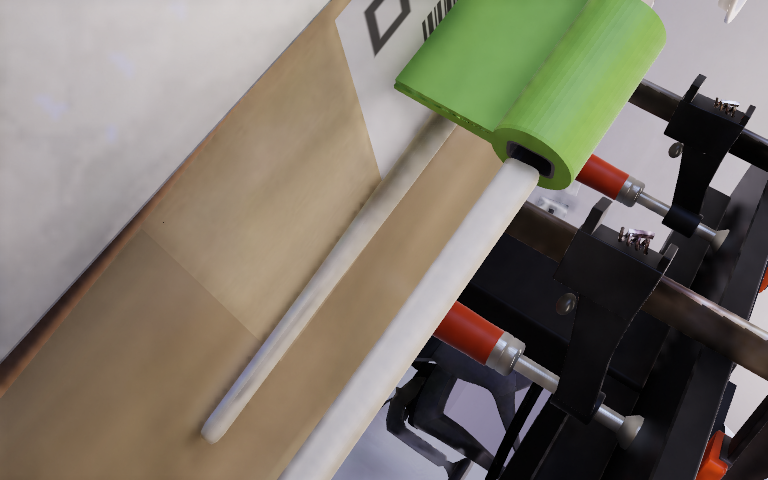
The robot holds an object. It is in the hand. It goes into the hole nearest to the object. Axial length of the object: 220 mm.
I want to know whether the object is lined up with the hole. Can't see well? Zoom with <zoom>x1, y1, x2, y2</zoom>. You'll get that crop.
<zoom>360, 130, 550, 320</zoom>
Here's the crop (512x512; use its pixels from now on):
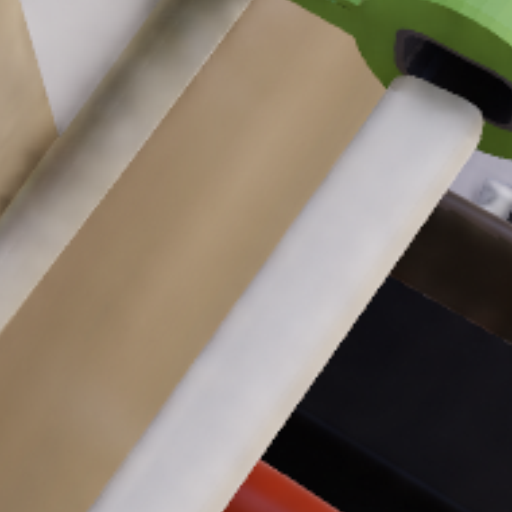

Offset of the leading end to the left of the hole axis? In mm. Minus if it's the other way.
0

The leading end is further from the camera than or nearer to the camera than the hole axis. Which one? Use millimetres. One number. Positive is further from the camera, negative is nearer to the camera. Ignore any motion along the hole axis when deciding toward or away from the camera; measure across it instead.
0

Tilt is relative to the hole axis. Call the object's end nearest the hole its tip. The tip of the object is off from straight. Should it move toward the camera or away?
toward

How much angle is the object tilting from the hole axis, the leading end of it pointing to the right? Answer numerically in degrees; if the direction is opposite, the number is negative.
0

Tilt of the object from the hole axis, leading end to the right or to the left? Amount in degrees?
0 degrees
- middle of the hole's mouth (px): (458, 80)
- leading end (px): (439, 107)
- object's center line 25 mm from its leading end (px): (202, 448)
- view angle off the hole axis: 64 degrees
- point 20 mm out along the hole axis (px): (254, 369)
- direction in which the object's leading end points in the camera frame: [0.54, -0.70, 0.46]
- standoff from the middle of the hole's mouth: 2 mm
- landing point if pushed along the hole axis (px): (457, 81)
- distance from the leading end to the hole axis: 0 mm
